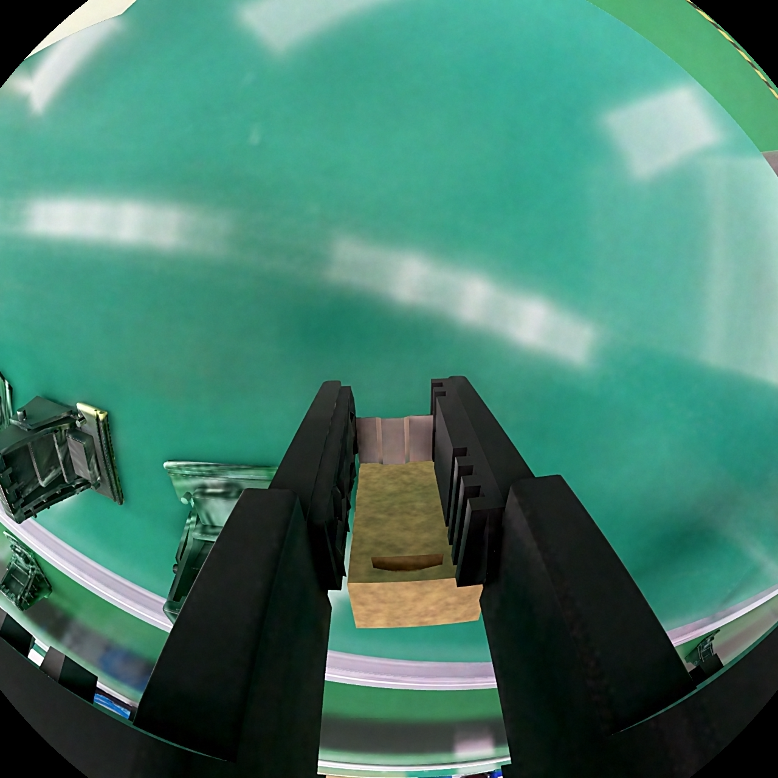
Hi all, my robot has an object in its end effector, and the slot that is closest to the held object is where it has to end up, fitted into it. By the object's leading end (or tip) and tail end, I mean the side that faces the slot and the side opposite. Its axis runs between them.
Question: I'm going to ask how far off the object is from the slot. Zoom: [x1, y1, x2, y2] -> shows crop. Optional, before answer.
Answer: [300, 400, 520, 620]
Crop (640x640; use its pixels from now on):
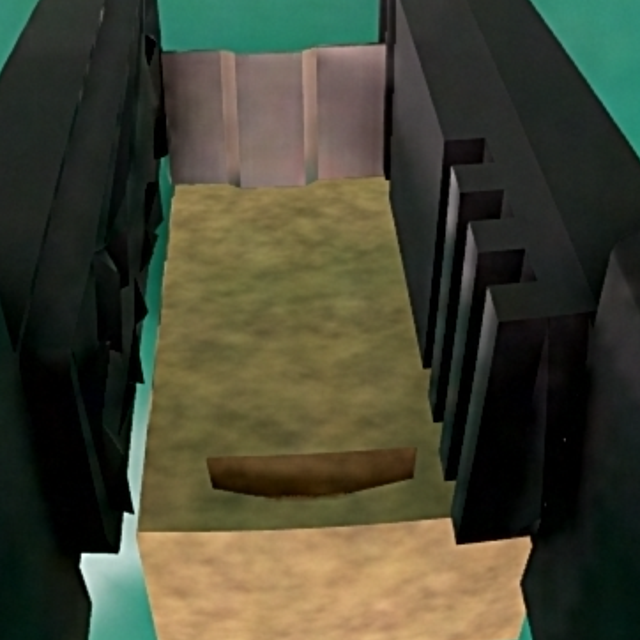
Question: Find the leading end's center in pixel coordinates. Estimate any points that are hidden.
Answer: (282, 177)
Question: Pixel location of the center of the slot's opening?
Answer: (313, 475)
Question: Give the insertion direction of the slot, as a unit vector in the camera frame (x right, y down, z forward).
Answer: [0.04, 0.94, 0.34]
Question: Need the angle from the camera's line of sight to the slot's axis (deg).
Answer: 41 degrees
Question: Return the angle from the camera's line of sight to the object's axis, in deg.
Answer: 63 degrees
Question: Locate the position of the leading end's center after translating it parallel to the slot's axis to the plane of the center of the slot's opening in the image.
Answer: (292, 477)
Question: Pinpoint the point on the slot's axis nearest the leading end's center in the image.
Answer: (309, 175)
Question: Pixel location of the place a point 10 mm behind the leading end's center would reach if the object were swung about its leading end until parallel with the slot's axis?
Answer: (278, 53)
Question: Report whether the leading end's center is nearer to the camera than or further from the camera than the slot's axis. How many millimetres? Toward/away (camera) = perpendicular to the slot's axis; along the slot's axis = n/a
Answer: 0 mm
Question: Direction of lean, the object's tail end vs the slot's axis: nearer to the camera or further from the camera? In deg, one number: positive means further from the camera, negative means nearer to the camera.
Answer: +5
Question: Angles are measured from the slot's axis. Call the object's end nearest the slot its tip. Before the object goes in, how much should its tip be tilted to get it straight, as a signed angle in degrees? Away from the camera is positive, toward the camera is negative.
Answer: +5°
